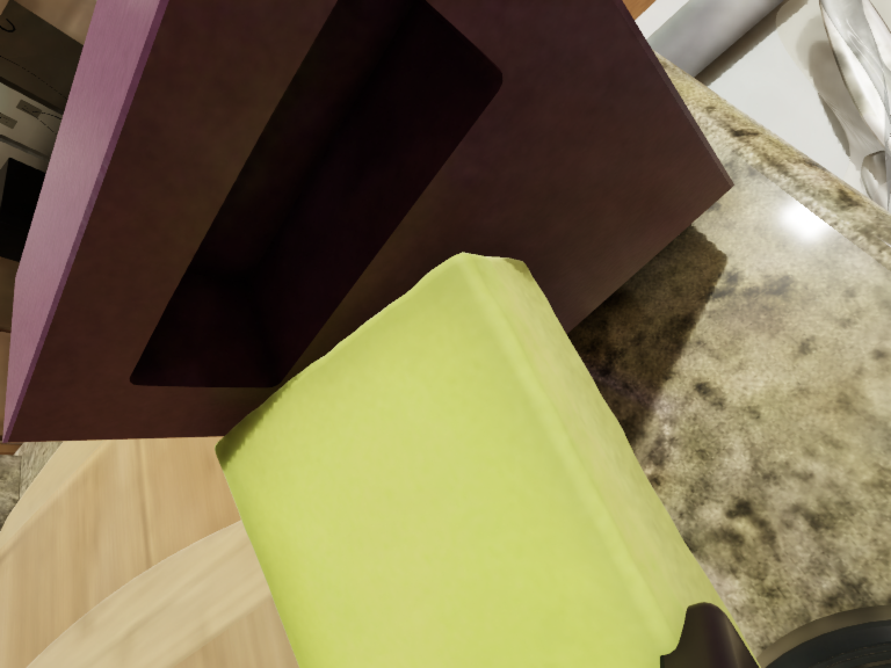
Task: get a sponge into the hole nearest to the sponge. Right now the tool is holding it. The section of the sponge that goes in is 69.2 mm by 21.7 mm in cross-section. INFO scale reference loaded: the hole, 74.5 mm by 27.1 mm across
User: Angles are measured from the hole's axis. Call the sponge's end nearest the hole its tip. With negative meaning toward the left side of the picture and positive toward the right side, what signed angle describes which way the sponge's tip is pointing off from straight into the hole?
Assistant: -3°
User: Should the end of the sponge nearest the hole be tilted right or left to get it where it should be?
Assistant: right
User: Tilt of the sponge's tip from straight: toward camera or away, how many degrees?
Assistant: Toward, 18°
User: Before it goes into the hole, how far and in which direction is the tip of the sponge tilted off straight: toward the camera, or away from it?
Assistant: 18° toward the camera
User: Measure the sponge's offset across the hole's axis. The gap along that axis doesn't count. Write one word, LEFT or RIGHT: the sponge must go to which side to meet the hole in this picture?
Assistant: LEFT
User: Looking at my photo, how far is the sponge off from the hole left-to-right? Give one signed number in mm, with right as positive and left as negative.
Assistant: +0.8 mm
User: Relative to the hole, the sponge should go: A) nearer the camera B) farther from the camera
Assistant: A
